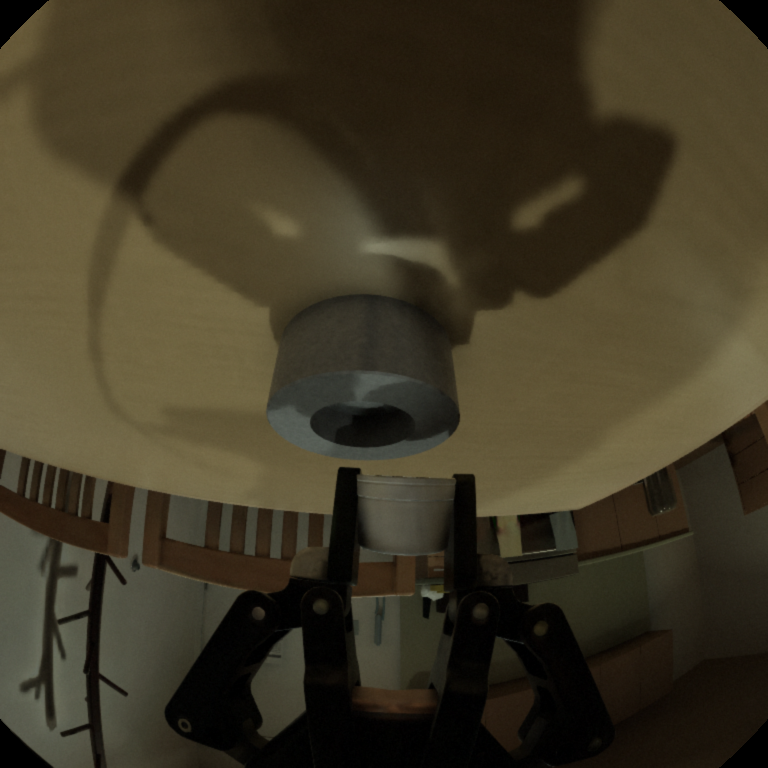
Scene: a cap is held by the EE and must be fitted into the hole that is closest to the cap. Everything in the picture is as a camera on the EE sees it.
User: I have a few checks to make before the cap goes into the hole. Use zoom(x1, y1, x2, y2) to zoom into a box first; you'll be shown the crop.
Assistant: zoom(310, 270, 670, 630)
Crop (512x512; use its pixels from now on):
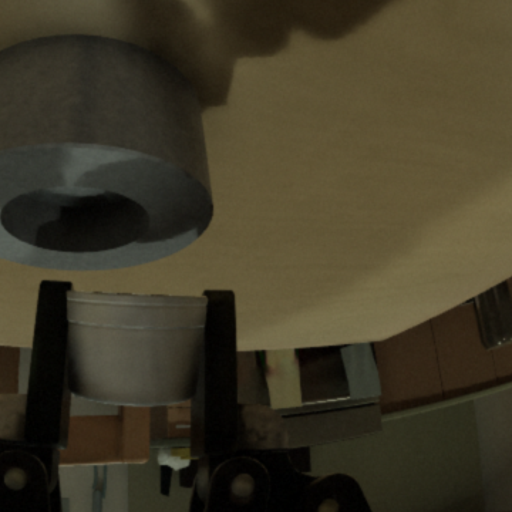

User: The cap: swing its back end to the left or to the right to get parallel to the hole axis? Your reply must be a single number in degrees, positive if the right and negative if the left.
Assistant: 3

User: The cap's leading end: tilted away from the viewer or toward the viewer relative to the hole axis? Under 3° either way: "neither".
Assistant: toward

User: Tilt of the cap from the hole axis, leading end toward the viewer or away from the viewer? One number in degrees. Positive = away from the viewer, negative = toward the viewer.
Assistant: -18

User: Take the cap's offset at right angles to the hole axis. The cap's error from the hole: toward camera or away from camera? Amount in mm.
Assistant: Away from camera, 2.3 mm.

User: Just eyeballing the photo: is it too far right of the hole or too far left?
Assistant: It's too far right.

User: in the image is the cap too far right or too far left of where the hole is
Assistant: too far right

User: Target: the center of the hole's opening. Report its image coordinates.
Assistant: [74, 223]

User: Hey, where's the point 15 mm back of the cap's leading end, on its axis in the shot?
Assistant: [133, 358]

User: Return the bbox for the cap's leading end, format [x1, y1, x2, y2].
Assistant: [65, 290, 208, 296]

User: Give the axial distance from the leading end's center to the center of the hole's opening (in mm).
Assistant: 16.9

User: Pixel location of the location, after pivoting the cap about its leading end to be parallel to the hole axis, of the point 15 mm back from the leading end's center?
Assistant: [138, 357]
